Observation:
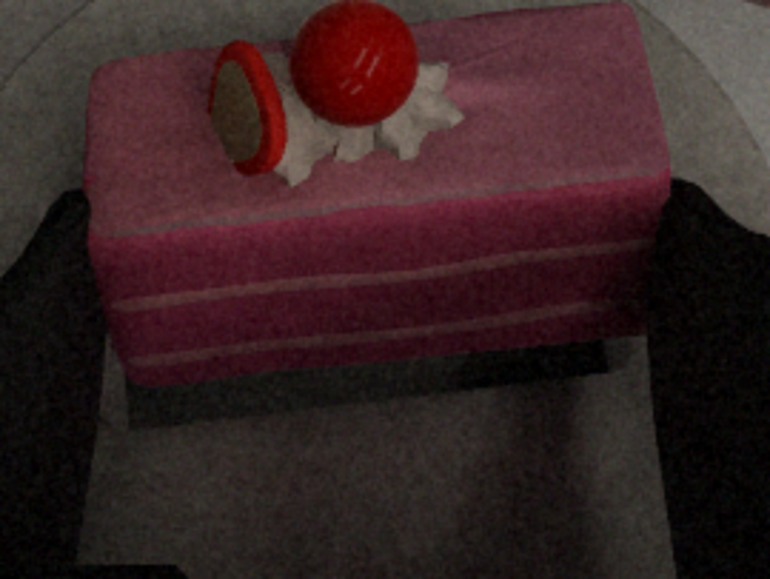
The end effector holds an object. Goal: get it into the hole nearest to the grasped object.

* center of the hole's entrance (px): (356, 288)
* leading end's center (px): (381, 268)
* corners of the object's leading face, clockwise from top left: (126, 213), (618, 151), (662, 335), (121, 405)
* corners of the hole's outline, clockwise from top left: (87, 217), (592, 147), (640, 367), (95, 450)
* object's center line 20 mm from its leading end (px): (369, 184)
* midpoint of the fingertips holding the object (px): (383, 282)
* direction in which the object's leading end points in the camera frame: [0.04, 0.65, 0.76]
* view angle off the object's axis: 29.7°
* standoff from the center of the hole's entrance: 0.41 cm
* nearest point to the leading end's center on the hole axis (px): (355, 278)
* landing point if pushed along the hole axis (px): (381, 277)

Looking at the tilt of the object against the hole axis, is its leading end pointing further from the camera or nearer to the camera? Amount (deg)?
11.3° nearer

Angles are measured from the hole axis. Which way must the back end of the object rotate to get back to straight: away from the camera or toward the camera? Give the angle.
Toward the camera, 11.3°

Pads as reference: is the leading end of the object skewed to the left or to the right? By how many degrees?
4.2° right

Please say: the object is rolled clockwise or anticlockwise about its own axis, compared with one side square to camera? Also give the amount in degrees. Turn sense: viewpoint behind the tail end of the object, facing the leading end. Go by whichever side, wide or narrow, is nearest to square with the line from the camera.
2.1° clockwise

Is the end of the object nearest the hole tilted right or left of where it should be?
right

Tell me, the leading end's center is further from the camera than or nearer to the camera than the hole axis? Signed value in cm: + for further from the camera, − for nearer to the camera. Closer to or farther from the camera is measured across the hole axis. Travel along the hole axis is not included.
0.11

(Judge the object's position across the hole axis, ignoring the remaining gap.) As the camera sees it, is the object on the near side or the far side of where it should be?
the far side

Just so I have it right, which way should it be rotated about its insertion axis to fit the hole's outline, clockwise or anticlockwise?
Anticlockwise
